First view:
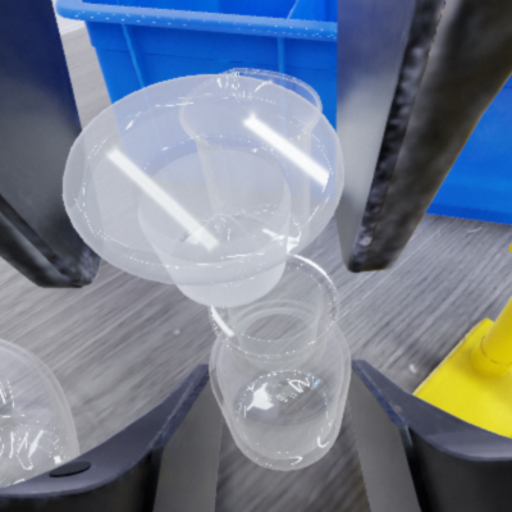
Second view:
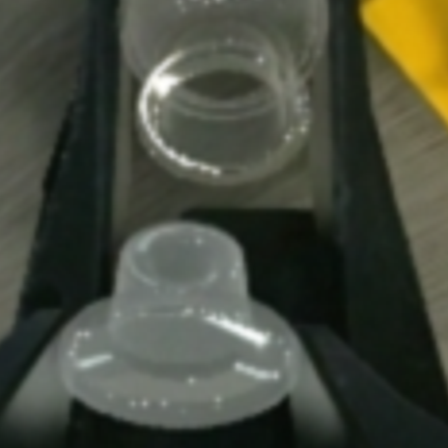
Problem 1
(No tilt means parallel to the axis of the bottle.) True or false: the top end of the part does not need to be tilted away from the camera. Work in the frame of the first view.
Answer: False
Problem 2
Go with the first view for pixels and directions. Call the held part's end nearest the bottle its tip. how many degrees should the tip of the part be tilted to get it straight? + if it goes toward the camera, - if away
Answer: +5°
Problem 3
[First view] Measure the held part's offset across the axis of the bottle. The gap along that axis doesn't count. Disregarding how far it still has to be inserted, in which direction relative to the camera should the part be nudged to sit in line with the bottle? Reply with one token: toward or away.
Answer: away
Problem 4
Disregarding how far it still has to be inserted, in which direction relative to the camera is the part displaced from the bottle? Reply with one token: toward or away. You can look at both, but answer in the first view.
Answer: toward
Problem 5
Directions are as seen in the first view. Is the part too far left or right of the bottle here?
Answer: left
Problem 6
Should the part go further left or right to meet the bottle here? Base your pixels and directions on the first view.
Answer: right
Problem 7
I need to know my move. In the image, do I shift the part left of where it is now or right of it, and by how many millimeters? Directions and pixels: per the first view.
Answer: Right of it, 8 mm
